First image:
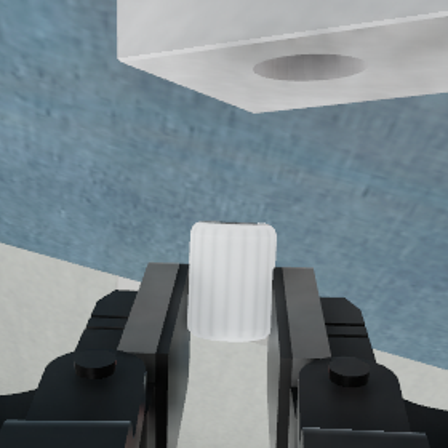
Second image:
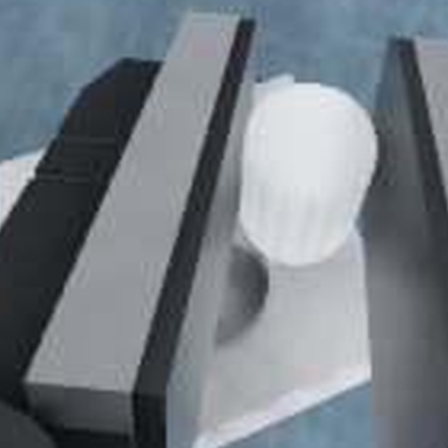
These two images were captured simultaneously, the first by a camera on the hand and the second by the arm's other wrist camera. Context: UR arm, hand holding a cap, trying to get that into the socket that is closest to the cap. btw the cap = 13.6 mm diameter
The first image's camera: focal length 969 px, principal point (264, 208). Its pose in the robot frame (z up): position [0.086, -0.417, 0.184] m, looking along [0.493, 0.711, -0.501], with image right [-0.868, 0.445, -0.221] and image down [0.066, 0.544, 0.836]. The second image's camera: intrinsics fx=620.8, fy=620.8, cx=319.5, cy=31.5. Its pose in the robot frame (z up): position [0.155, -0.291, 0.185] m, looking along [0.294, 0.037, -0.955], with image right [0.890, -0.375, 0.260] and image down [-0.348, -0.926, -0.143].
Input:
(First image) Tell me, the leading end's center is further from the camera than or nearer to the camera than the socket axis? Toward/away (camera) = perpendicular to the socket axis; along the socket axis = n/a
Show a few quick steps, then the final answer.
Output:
The first image: leading end at (234, 222), socket at (310, 68)
The second image: leading end at (296, 212), socket at (207, 280)
Let g be the gap along the axis, d the offset away from the first image's camera, and s the offset to the right in the first image
s ≈ -12.8 mm
In the first image it looks 24.1 mm out along the axis: 0.97 g + 0.23 d + 0.01 s = 24.1
In the second image it looks 2.3 mm out along the axis: 0.26 g + 0.83 d + 0.49 s = 2.3
Solving: g = 24.3 mm, d = 2.7 mm
Answer: further
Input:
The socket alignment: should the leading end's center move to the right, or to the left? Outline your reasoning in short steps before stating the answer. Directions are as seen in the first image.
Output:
Leading end at (234, 222), socket at (310, 68)
Gap along the axis ≈ 24.3 mm
Pushed straight in, it lands at (231, 74)
Its miss has a component of 79.2 px to the left
Scale that way ≈ 6.19 px/mm
Offset = 79.2 / 6.19 = 12.8 mm
Answer: right
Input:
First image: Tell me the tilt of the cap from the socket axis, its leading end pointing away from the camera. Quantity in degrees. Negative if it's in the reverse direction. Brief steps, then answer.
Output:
If it were straight, the cap would be seen about 86° from end-on
It's seen about 92° from end-on
Its back end leans 92 - 86 = 6° further from the camera, so its leading end points nearer to the camera
Answer: -6
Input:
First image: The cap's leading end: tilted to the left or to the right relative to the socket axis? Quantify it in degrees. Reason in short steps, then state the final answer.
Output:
Leading end at (234, 222)
10 mm back along its center line: (231, 284)
If it were straight, that would be at (235, 285)
The difference has a component of 4.2 px to the left
At about 6.23 px/mm, that's 4.2 / 6.23 = 0.7 mm
Its back end leans asin(0.7 / 10) = 4° that way, so its leading end points to the right
Answer: 4° right
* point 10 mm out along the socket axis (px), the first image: (311, 130)
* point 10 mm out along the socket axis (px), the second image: (200, 262)
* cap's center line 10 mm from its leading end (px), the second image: (304, 173)
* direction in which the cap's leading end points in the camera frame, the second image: [-0.11, 0.65, 0.75]
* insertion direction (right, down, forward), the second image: [-0.04, 0.58, 0.82]
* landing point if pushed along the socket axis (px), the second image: (294, 266)
